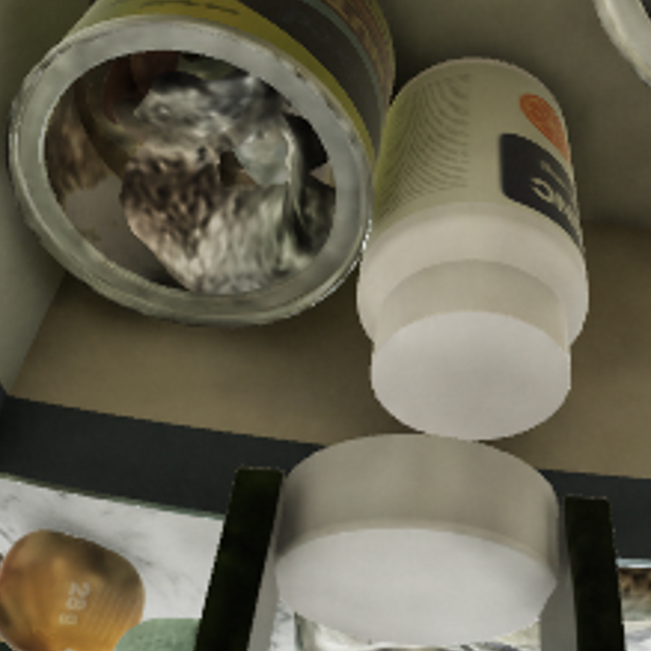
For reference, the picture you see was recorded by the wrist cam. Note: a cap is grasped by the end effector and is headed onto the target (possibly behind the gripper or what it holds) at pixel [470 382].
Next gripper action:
Shift the cap 8 mm to the right and 8 mm away from the viewer. Then push it straight on.
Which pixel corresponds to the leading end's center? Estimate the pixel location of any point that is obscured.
(418, 512)
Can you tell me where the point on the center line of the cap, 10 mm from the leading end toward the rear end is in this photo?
(414, 565)
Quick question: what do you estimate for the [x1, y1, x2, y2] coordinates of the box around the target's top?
[371, 311, 572, 441]
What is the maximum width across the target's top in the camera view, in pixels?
201 px
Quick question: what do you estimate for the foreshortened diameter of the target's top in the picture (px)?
128 px
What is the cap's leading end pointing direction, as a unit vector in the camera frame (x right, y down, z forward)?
[0.08, -0.73, 0.67]
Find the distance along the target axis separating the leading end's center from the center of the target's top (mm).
36 mm
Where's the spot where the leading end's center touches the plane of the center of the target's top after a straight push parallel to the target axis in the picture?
(429, 354)
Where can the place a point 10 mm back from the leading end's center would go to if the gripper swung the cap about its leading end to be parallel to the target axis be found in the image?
(414, 565)
